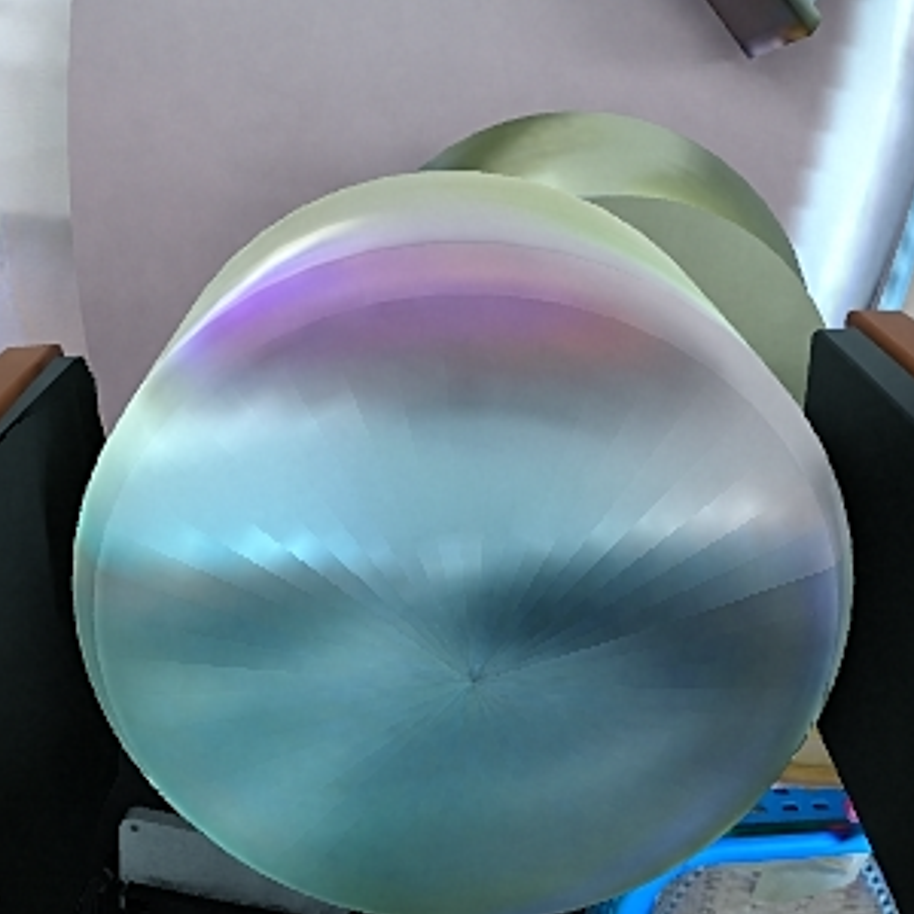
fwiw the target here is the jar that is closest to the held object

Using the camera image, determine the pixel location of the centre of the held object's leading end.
(456, 495)

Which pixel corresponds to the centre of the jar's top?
(632, 416)

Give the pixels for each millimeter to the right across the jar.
11.6

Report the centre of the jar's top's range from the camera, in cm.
8.4 cm

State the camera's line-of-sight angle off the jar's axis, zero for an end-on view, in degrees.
17°

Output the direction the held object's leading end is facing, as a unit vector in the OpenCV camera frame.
[-0.02, -0.40, 0.92]

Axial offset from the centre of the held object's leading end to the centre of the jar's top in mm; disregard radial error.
10.2 mm

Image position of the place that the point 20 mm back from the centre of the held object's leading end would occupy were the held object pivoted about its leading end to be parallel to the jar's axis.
(456, 607)

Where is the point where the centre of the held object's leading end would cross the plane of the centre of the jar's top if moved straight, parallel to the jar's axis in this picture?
(456, 458)

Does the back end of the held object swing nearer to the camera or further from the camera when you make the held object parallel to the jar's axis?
nearer

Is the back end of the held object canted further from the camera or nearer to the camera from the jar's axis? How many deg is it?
further, 9°
